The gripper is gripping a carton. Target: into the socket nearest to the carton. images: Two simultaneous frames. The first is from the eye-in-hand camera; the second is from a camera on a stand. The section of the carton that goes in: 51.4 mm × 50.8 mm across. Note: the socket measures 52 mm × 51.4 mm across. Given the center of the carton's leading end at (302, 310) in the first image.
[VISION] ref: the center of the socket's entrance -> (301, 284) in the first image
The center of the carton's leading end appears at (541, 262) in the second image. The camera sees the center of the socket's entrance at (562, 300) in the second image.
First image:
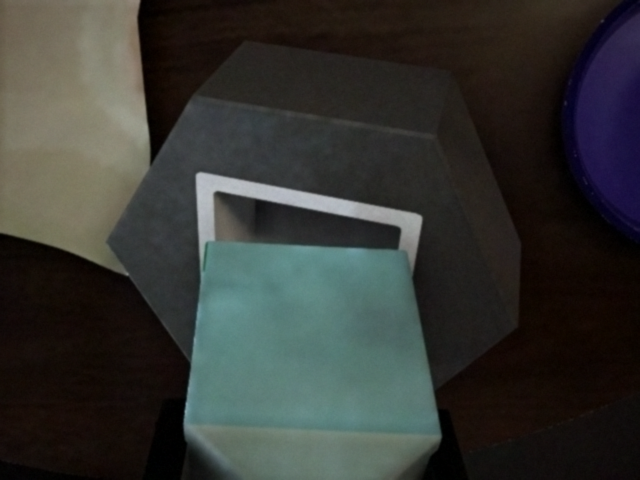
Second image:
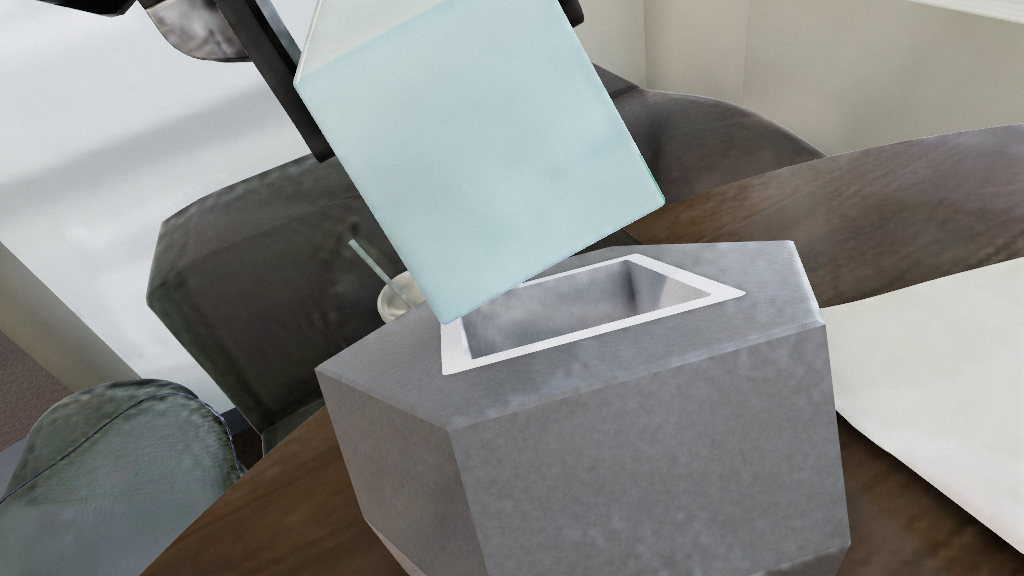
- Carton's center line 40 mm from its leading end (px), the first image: (303, 441)
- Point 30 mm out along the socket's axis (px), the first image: (269, 356)
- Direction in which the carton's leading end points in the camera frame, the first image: [-0.03, -0.68, 0.73]
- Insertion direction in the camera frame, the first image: [0.24, -0.56, 0.79]
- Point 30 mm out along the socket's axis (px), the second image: (535, 177)
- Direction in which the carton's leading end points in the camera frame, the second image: [0.50, 0.86, 0.11]
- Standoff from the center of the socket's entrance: 10.4 mm
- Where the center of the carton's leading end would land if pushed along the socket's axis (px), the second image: (550, 303)
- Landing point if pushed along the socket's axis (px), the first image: (311, 286)
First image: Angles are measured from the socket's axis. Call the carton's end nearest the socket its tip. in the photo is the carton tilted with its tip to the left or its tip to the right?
left
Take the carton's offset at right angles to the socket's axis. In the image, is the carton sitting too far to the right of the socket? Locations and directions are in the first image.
Yes
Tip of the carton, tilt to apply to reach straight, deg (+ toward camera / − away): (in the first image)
-3.0°
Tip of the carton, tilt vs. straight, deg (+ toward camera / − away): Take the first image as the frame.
3.0°
